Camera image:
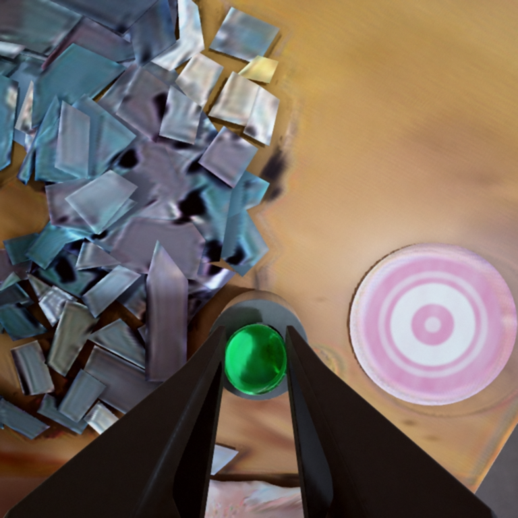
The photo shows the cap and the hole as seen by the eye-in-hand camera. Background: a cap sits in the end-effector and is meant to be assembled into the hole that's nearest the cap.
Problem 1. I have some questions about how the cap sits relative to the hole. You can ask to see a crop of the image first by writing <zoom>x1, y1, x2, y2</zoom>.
<zoom>190, 300, 320, 430</zoom>
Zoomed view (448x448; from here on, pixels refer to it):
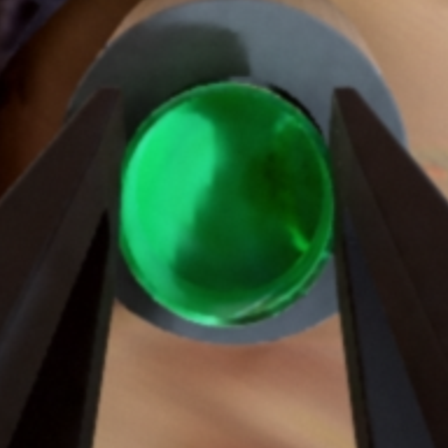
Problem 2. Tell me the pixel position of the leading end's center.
[229, 187]
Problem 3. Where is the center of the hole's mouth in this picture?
[232, 173]
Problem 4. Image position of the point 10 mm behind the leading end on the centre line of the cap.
[227, 200]
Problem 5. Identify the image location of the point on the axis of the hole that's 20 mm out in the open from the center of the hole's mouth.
[227, 236]
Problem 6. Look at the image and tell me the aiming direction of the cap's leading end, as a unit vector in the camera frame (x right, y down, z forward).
[0.02, 0.23, 0.97]
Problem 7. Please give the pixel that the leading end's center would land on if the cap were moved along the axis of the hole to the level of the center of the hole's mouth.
[232, 157]
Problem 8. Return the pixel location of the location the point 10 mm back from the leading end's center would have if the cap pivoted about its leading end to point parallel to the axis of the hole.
[226, 221]
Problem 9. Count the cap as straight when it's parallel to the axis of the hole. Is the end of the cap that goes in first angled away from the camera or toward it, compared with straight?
away
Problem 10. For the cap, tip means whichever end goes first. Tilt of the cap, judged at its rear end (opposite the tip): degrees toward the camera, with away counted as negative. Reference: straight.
15°
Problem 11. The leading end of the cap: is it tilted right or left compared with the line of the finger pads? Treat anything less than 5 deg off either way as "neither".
neither
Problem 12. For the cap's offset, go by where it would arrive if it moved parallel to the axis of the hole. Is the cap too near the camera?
Yes
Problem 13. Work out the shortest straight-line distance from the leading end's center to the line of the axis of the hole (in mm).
2.5 mm
